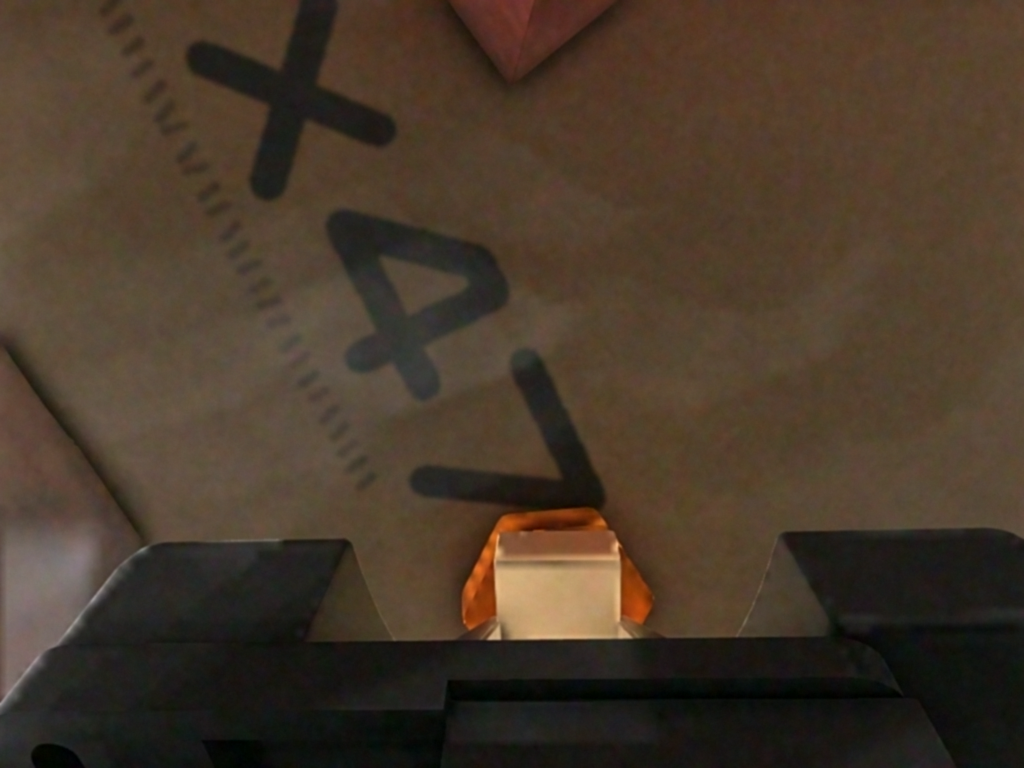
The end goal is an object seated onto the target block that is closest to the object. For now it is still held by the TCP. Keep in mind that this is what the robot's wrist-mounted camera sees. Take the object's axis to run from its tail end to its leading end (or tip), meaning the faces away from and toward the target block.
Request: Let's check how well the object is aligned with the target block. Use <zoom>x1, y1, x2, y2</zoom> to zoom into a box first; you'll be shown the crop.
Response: <zoom>330, 378, 720, 768</zoom>
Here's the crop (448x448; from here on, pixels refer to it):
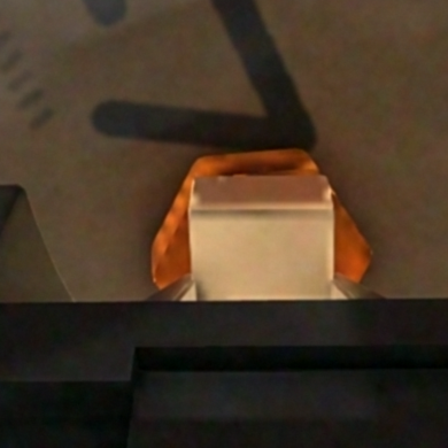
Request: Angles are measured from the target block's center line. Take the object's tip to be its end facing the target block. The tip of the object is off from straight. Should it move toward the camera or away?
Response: away
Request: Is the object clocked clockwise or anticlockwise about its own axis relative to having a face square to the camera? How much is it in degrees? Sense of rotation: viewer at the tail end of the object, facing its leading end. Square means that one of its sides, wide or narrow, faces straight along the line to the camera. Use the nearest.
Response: clockwise, 1°
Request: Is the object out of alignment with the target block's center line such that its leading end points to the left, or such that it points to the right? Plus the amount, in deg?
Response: right, 10°
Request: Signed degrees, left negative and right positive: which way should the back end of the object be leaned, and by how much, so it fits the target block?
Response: +10°
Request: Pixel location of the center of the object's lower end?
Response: (262, 291)
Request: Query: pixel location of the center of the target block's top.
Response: (264, 266)
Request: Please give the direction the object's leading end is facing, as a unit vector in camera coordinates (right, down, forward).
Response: [0.05, -0.23, 0.97]
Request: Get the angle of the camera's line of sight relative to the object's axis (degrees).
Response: 35°
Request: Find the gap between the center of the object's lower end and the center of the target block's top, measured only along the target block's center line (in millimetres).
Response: 11.2 mm
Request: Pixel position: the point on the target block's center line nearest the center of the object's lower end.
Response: (272, 291)
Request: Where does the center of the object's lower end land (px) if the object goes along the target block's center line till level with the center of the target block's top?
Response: (254, 267)
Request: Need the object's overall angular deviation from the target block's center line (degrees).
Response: 10°
